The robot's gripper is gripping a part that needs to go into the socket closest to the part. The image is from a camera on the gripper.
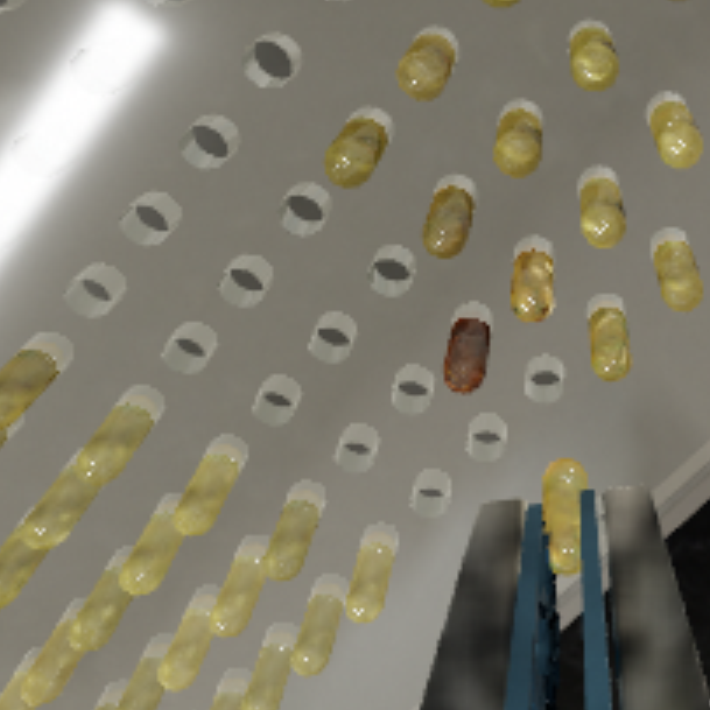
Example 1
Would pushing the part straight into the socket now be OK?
No. Shift the part 2.9 mm left and 3.7 mm away from the camera. Then slide it straight in.

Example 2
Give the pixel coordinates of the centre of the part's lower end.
(564,466)

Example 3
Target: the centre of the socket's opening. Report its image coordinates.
(545,387)

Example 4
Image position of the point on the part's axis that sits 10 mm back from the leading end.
(566,515)

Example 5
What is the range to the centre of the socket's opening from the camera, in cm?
15.1 cm

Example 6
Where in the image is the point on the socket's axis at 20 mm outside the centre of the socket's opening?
(543,461)

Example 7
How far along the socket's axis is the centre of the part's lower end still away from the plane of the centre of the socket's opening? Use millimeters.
26.1 mm

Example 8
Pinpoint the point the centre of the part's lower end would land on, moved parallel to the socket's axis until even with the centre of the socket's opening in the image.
(563,368)
